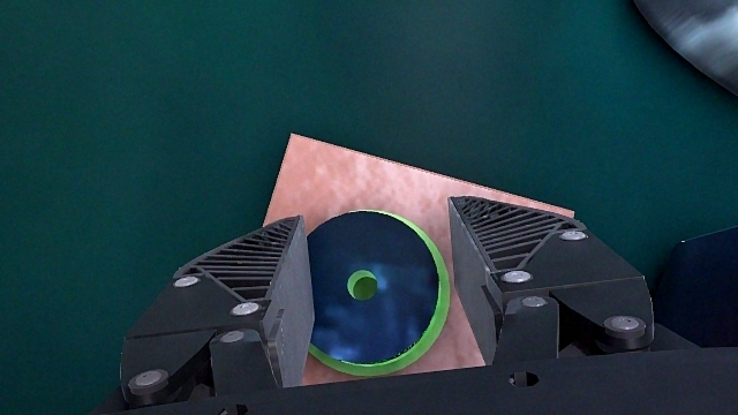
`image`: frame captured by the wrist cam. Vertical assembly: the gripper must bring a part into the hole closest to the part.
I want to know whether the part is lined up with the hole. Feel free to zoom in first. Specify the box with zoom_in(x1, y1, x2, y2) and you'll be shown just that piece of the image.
zoom_in(230, 155, 490, 415)
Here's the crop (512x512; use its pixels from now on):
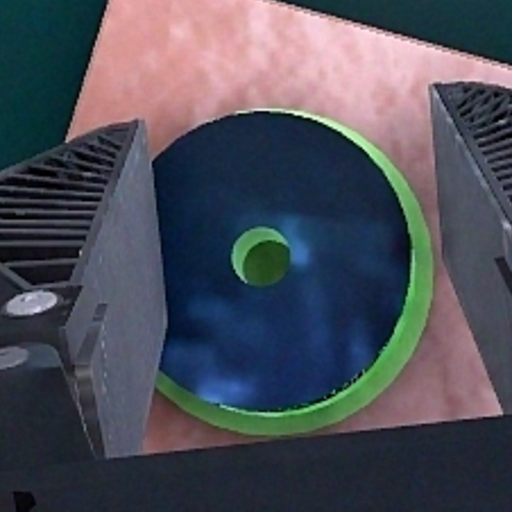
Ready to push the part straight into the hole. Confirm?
Not yet. Swing the part's back end 7° right and 3° down in the image, pivoting on its bottom. Then guide it straight in.
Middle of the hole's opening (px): (272, 268)
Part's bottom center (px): (269, 267)
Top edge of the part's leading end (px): (270, 131)
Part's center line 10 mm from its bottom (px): (264, 260)
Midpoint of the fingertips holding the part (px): (257, 194)
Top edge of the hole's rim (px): (272, 126)
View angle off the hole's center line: 4°
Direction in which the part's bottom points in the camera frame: [0.08, 0.23, 0.97]
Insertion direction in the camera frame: [-0.05, 0.18, 0.98]
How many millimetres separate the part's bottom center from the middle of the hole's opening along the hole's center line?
Can't tell exactly when looking along the axis: roughly 0 to 16 mm. A side view would help.
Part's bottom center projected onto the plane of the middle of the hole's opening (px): (268, 269)
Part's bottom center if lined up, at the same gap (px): (274, 266)
